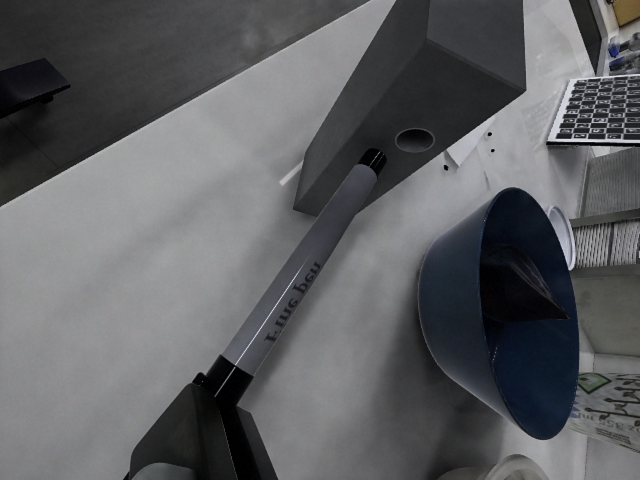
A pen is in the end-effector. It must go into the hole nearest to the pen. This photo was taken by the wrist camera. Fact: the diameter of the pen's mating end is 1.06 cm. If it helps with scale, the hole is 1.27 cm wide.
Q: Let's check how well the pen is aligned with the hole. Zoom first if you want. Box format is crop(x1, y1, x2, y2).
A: crop(280, 110, 450, 280)
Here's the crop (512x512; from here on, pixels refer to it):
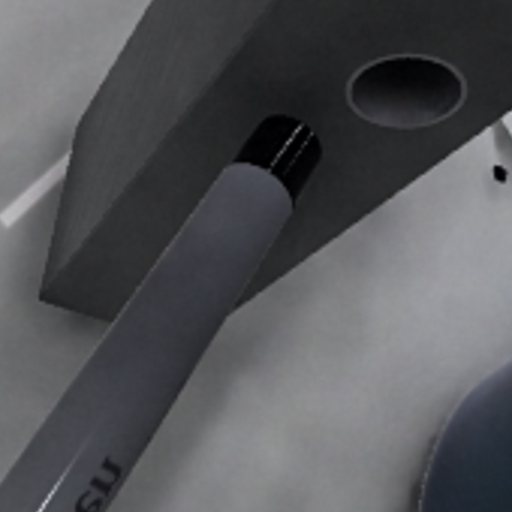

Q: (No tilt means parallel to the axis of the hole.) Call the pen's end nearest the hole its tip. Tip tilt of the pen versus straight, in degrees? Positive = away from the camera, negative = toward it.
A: +8°

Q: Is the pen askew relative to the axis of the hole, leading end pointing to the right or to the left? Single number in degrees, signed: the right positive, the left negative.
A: 21

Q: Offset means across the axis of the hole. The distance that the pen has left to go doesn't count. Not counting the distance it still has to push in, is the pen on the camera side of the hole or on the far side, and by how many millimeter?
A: On the far side, 4.5 mm.

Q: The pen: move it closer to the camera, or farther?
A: Closer

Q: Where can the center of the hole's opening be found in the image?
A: (405, 92)

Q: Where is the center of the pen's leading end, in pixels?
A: (292, 139)

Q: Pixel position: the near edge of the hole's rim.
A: (412, 57)

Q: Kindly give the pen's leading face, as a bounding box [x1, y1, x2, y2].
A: [260, 111, 324, 166]

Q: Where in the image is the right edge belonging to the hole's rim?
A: (460, 95)

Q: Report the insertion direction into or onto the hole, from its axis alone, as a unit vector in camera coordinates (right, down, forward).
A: [0.17, -0.93, 0.32]

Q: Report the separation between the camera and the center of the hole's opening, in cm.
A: 12.6 cm

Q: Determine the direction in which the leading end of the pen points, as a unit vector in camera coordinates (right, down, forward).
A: [0.52, -0.78, 0.35]

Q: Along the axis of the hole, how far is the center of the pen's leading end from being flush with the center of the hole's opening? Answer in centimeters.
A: 0.44 cm

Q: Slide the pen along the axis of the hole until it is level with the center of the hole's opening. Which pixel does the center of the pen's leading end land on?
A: (296, 110)
